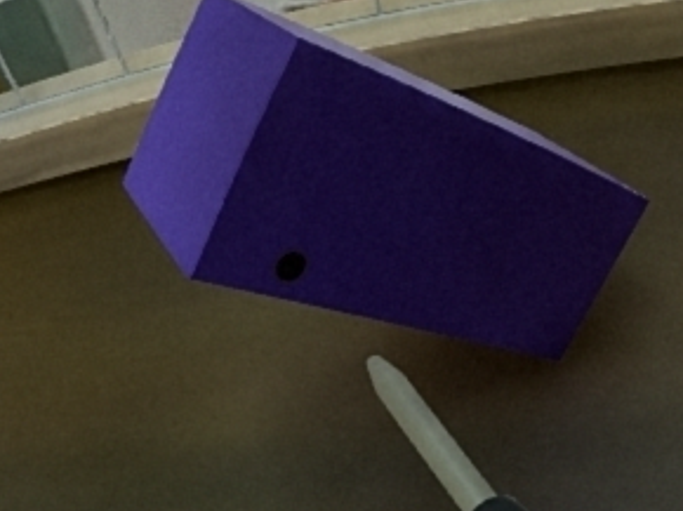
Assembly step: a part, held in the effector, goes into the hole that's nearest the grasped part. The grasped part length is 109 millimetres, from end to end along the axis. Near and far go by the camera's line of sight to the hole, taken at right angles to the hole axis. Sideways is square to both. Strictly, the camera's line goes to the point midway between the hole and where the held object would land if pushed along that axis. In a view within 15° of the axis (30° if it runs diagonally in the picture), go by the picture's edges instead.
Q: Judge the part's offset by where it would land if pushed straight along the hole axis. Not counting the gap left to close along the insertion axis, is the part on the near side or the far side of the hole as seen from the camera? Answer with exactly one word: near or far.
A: far
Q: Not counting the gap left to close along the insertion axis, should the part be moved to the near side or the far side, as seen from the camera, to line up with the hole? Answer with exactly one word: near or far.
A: near
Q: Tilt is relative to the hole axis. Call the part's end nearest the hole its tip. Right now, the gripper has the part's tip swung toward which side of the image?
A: Right
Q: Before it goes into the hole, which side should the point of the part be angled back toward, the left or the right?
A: It should be angled back toward the left.
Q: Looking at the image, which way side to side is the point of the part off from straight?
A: Right
